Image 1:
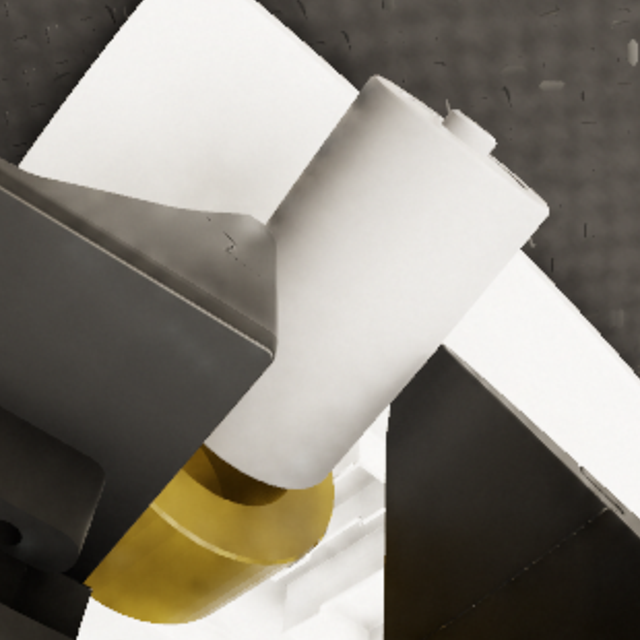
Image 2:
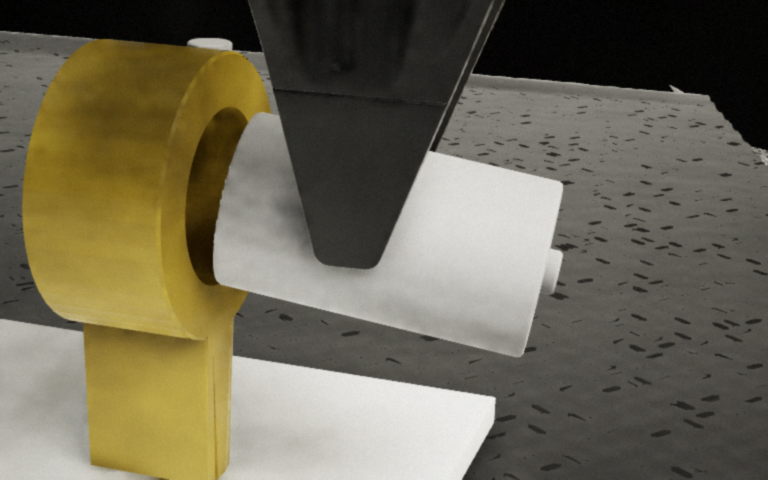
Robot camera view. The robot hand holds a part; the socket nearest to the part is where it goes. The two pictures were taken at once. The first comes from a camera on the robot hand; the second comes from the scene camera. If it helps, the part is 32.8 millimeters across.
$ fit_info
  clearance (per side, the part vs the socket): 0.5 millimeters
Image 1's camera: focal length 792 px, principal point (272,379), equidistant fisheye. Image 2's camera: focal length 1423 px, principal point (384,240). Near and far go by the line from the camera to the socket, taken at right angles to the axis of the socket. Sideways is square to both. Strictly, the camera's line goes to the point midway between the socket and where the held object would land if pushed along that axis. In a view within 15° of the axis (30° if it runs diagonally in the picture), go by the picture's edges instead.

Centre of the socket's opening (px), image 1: (221,418)
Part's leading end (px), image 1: (247,419)
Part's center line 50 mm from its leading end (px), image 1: (430,183)
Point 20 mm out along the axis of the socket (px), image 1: (299,352)
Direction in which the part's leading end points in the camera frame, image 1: [-0.55, 0.72, 0.42]
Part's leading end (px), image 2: (236,197)
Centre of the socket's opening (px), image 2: (222,196)
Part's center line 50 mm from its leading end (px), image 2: (497,259)
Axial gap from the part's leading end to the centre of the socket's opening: 4.0 mm
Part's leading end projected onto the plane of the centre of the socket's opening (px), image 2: (217,194)
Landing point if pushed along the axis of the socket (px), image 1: (233,431)

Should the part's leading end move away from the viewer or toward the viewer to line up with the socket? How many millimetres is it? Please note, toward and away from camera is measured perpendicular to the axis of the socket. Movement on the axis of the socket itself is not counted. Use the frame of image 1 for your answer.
0.0 mm

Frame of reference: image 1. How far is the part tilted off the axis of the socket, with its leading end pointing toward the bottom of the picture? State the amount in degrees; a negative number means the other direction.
11

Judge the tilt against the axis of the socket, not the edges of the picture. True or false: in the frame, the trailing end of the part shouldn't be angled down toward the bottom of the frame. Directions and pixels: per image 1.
False

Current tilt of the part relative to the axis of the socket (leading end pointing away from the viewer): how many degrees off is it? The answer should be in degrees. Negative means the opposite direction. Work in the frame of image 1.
-5

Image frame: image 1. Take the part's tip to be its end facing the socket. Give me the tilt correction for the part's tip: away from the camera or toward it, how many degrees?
Away from the camera, 5°

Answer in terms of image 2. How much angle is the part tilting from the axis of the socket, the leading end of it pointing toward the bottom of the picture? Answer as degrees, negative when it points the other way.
-6
